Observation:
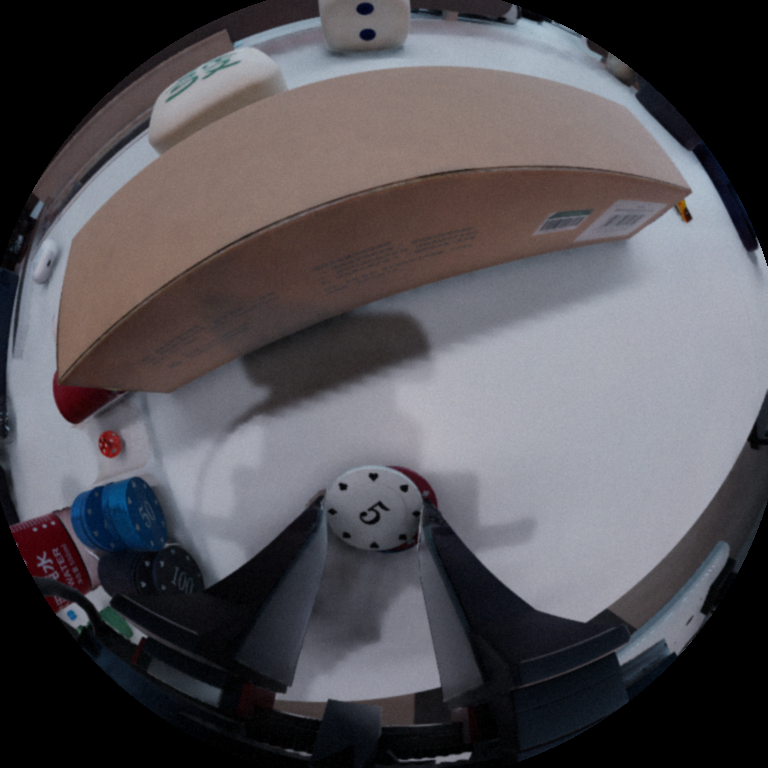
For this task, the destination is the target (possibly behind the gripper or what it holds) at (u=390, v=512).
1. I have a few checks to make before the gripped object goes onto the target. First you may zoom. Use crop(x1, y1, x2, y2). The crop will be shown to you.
crop(230, 380, 490, 640)
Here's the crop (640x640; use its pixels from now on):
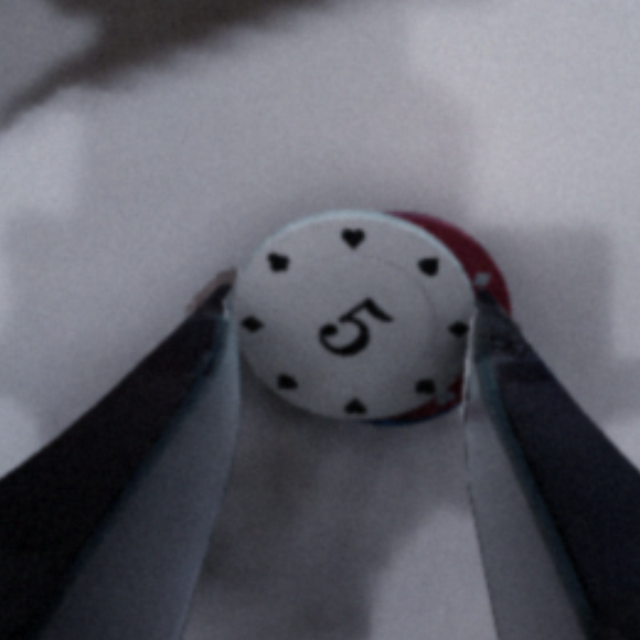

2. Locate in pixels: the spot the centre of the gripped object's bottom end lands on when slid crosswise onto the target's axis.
(396, 332)

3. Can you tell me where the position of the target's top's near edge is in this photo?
(398, 214)

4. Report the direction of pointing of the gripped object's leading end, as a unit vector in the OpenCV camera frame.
[0.03, -0.08, 1.00]

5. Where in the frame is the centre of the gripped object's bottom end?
(354, 318)

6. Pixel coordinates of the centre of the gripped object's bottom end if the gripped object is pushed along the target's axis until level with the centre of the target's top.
(355, 311)

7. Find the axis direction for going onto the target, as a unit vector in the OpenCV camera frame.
[0.00, 0.04, 1.00]

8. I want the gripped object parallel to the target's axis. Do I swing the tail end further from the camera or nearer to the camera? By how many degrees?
6.9 degrees nearer

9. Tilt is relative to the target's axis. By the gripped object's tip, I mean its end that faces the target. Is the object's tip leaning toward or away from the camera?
It's leaning toward the camera.

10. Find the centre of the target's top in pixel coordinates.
(395, 325)

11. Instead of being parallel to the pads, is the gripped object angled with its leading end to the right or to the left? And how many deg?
Hard to tell from this view: probably between 5.0 degrees left and 27.0 degrees right. A closer look or another angle would help.

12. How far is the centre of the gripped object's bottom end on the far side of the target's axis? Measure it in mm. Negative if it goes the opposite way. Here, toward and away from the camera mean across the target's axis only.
-2.4

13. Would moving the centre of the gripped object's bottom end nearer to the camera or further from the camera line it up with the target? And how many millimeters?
2.4 mm further
